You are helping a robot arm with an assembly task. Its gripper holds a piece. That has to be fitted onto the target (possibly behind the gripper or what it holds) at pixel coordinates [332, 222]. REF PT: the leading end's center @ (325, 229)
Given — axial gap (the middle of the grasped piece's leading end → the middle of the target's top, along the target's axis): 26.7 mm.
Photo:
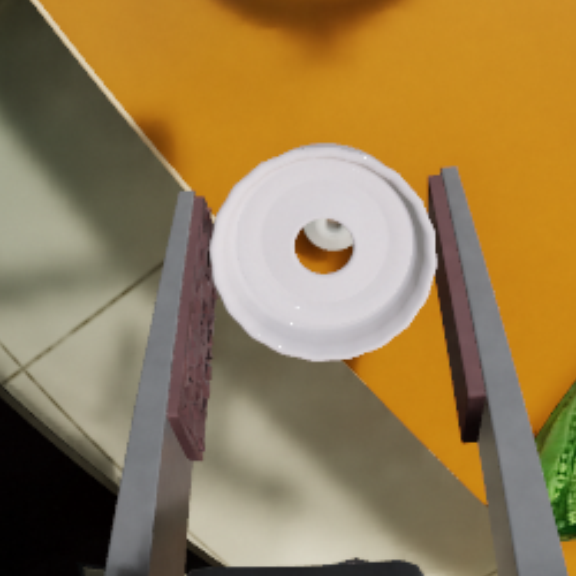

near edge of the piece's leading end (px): (332, 143)
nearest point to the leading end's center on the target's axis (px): (330, 257)
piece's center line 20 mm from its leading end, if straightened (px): (322, 260)
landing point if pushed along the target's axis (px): (328, 197)
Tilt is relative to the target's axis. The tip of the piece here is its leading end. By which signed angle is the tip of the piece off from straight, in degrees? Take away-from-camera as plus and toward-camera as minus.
+3°
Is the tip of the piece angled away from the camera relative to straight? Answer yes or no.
yes
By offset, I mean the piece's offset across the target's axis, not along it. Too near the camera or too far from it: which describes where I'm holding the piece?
Too near the camera.
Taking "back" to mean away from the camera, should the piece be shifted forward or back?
back
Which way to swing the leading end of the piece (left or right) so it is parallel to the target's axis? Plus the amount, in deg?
0°
